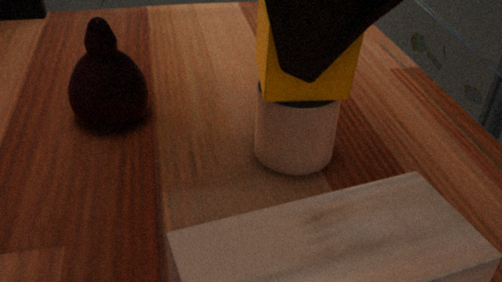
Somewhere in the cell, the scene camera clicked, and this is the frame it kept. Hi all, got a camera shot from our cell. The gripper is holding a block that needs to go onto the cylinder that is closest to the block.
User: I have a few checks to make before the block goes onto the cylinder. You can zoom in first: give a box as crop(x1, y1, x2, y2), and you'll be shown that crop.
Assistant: crop(220, 0, 360, 140)
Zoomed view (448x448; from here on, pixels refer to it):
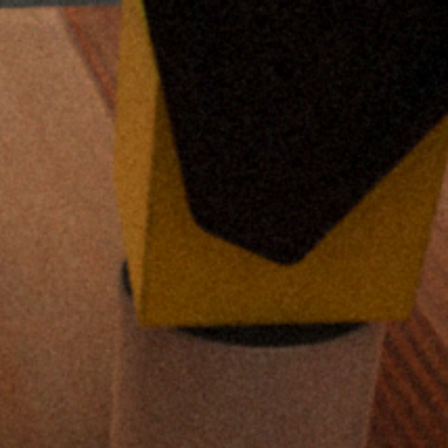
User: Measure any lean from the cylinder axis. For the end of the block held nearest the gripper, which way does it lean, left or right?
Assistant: right
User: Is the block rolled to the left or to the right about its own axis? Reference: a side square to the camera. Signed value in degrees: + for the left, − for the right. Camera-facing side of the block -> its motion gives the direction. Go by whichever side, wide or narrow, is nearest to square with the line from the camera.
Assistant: -14
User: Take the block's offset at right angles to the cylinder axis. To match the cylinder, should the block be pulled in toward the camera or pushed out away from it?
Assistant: Pulled in
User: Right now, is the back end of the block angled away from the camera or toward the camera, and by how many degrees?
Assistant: Toward the camera, 9 degrees
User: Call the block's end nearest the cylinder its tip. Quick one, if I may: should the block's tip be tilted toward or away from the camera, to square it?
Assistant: Toward
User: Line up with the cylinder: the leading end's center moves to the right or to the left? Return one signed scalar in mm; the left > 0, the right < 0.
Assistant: -0.3
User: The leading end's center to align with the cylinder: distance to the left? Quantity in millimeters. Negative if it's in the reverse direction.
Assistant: -0.3
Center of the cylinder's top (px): (253, 276)
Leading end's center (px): (253, 246)
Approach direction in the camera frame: [-0.03, 0.81, 0.59]
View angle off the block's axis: 54°
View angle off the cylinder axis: 61°
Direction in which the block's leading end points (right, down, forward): [-0.04, 0.71, 0.70]
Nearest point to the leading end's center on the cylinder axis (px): (255, 256)
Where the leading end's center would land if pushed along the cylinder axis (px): (251, 266)
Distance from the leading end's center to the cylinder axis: 2.3 mm
